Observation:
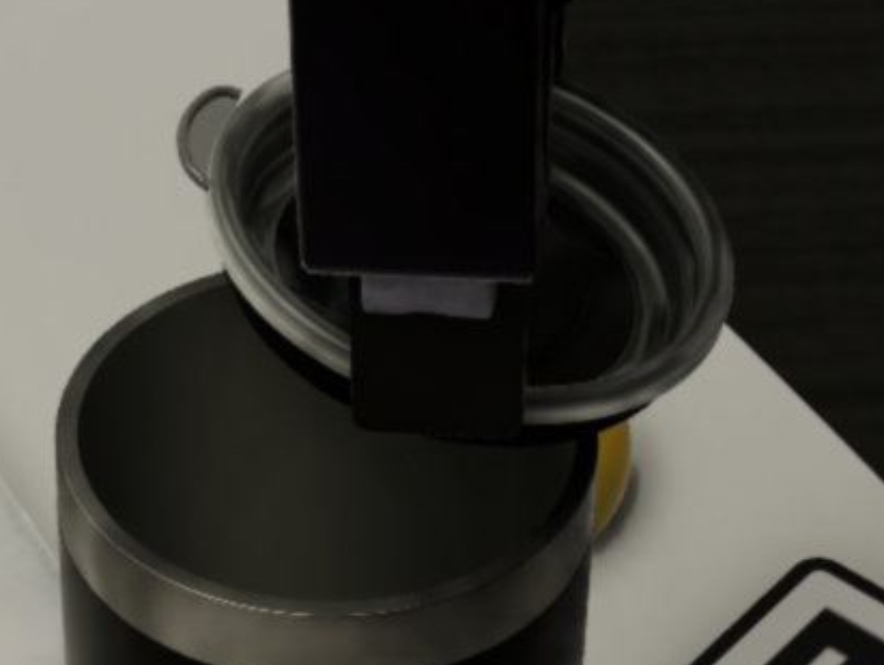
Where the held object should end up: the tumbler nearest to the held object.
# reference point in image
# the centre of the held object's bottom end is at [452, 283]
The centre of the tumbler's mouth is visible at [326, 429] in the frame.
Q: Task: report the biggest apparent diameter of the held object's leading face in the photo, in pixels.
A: 483 px
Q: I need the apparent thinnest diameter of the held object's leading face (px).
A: 306 px
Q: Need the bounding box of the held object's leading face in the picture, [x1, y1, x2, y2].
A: [216, 125, 686, 453]
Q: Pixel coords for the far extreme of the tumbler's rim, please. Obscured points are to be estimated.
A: [332, 270]
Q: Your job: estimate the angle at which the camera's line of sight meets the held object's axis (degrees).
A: 50 degrees
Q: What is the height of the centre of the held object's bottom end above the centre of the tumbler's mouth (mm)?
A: 7.2 mm
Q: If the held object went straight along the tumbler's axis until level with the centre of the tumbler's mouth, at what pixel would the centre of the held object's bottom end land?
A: [451, 324]
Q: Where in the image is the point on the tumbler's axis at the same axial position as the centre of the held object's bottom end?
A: [326, 388]
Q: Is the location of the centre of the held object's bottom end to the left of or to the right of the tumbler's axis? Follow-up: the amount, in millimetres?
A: Right, 16.2 mm
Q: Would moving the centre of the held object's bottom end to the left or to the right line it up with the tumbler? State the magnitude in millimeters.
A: Left, 16.2 mm
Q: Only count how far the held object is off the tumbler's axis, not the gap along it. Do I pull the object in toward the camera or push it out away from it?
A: Pull it in toward the camera, 21.9 mm.
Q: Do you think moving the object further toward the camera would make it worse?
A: No
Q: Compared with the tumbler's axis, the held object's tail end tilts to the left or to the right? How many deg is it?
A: Right, 12 degrees
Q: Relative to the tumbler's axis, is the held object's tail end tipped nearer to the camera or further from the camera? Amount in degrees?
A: Nearer, 1 degree
